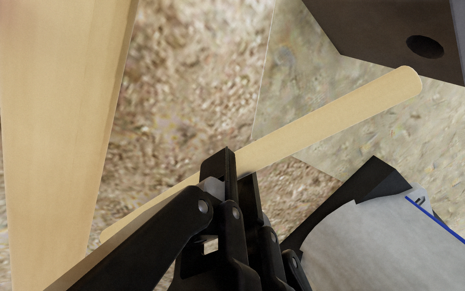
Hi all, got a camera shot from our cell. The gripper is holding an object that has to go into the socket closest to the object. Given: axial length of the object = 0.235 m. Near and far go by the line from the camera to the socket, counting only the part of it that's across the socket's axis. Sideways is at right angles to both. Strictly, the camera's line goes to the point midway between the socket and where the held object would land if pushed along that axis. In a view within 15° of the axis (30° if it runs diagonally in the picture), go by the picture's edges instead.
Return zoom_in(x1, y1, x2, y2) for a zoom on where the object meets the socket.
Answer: zoom_in(275, 0, 465, 190)
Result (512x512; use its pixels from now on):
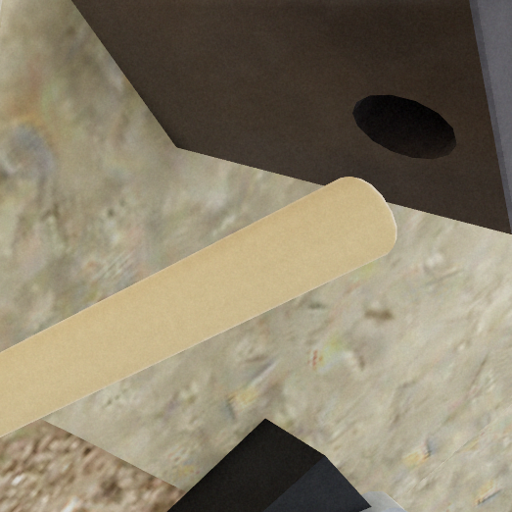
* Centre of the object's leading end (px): x=373, y=210
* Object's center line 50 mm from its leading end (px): x=78, y=364
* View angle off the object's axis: 72 degrees
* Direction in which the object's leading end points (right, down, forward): [0.79, -0.46, -0.41]
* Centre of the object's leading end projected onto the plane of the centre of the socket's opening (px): x=445, y=134

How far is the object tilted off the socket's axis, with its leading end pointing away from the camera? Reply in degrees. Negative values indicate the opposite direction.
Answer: -2

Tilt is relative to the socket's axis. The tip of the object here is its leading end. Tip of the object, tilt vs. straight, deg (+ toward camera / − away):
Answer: 2°

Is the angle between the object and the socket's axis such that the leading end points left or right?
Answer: Right

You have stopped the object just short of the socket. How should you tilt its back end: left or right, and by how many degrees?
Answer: Right, 23°

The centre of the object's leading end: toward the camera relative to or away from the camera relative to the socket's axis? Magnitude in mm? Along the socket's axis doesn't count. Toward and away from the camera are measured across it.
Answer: Toward, 3.3 mm

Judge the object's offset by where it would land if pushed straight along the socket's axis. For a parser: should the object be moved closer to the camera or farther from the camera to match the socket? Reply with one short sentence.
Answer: It should be moved farther from the camera.

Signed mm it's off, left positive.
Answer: -5.2 mm
